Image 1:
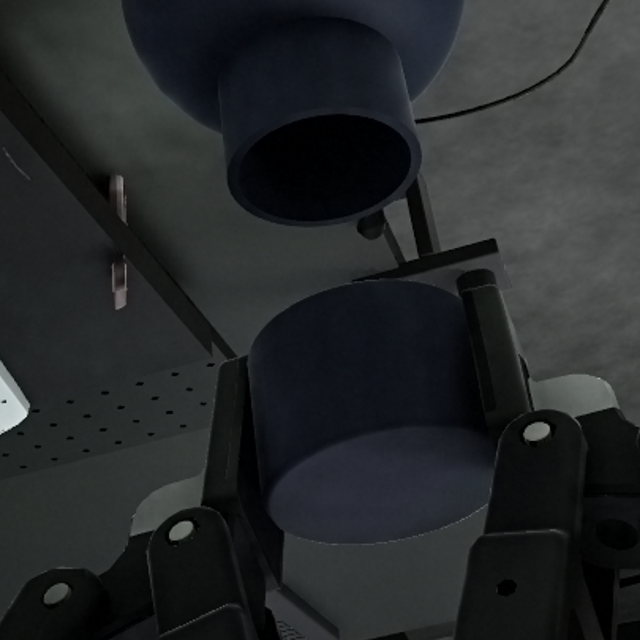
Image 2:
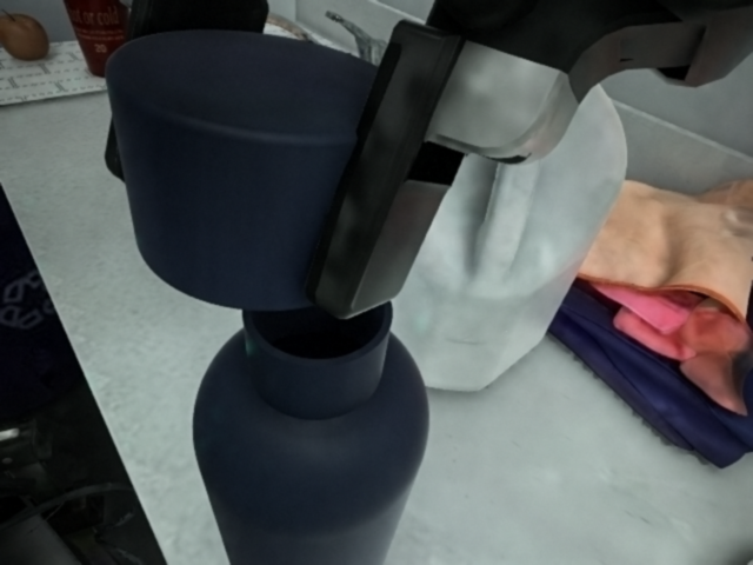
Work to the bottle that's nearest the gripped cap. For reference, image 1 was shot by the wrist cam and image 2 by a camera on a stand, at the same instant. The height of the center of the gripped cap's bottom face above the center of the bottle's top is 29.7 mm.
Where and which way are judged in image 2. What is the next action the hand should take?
Tilt the gripped cap's back end 4 deg left and 2 deg to the near side, pivoting on its leading end. Move the gripped cap 11 mm right and 10 mm to the far side. Then push it straight on.
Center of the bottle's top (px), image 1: (325, 170)
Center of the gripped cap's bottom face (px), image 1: (364, 347)
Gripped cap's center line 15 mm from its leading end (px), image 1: (377, 420)
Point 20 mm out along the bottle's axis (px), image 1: (340, 261)
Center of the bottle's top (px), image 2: (319, 305)
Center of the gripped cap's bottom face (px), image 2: (266, 232)
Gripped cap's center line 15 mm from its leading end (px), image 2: (268, 156)
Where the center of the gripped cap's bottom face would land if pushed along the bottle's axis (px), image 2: (272, 338)
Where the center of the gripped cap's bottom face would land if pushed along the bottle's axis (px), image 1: (341, 212)
